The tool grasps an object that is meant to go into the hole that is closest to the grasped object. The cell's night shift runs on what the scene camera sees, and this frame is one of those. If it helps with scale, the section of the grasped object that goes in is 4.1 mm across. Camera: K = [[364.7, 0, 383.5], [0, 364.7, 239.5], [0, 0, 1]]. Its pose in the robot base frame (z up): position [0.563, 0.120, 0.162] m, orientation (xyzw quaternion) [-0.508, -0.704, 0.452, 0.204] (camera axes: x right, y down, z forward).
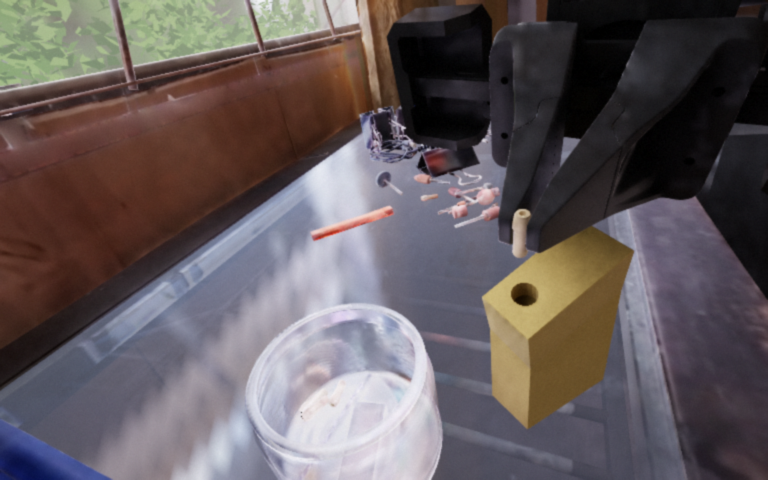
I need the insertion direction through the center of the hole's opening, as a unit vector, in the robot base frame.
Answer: [-0.37, 0.02, -0.93]

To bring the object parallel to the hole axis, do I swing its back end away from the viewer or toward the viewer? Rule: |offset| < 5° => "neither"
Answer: Toward

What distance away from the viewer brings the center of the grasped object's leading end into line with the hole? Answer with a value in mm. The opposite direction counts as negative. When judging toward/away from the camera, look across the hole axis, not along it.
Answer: 0

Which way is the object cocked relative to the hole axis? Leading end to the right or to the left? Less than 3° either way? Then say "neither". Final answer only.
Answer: Left

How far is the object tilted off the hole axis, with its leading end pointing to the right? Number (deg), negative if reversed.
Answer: -6

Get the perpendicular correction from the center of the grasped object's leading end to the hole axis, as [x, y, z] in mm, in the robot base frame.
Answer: [-0.5, 0.4, 0.2]
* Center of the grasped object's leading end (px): (519, 253)
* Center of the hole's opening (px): (524, 294)
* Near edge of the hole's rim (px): (525, 305)
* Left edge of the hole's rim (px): (510, 294)
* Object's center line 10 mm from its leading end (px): (521, 228)
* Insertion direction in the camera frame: [0.32, 0.59, 0.74]
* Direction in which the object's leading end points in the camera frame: [0.20, 0.72, 0.66]

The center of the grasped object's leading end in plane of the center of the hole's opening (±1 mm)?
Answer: No
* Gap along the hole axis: 26 mm
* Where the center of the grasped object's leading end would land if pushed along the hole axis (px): (523, 295)
